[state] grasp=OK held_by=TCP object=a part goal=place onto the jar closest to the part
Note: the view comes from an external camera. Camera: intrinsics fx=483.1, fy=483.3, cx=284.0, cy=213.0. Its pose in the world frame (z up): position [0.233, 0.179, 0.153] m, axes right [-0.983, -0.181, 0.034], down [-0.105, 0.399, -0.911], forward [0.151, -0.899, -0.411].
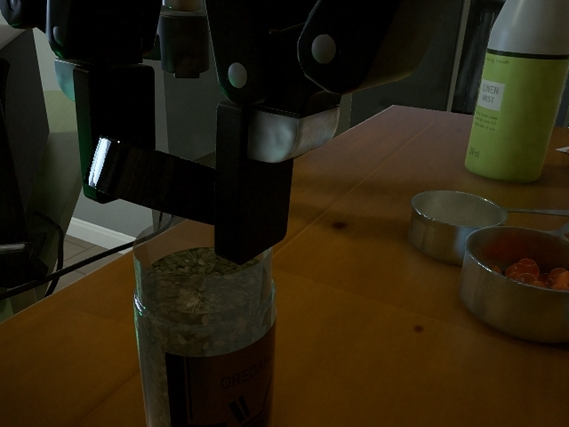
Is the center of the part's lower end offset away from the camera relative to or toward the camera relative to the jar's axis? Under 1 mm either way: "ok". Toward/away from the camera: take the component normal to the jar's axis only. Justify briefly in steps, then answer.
Lower end at (171, 205), jar at (205, 276)
Gap along the axis ≈ 24.4 mm
Pushed straight on, it lands at (176, 283)
Its miss has a component of 5.3 px toward the camera
Scale that way ≈ 1.82 px/mm
Offset = 5.3 / 1.82 = 2.9 mm
Answer: toward

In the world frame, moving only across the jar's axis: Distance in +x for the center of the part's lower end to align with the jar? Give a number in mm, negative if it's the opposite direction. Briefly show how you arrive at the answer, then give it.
Move right ≈ 8.4 mm, along [-0.93, -0.37, 0.00]
Move away from the camera ≈ 2.9 mm, along [0.37, -0.93, 0.00]
x: 8.4 × -0.93 + 2.9 × 0.37 = -6.7 mm
Answer: -6.7

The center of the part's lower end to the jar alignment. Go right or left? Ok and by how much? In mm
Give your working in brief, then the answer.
Lower end at (171, 205), jar at (205, 276)
Gap along the axis ≈ 24.4 mm
Pushed straight on, it lands at (176, 283)
Its miss has a component of 29.2 px left
Scale that way ≈ 3.49 px/mm
Offset = 29.2 / 3.49 = 8.4 mm
Answer: right, 8.4 mm

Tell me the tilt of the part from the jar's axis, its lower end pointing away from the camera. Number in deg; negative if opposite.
-19

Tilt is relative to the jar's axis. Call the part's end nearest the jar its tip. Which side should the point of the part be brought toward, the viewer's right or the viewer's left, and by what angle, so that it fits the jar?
The viewer's right, 19°

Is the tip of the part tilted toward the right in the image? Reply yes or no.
no

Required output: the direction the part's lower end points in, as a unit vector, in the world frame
[0.19, 0.40, -0.89]

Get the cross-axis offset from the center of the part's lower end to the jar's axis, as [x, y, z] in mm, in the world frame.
[-6.7, -5.8, 0.0]

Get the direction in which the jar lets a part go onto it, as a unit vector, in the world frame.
[0.00, 0.00, -1.00]
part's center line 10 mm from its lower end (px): (182, 170)
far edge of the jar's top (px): (202, 246)
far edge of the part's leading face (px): (165, 197)
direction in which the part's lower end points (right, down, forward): [-0.29, 0.96, 0.03]
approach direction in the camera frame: [-0.03, 0.91, 0.41]
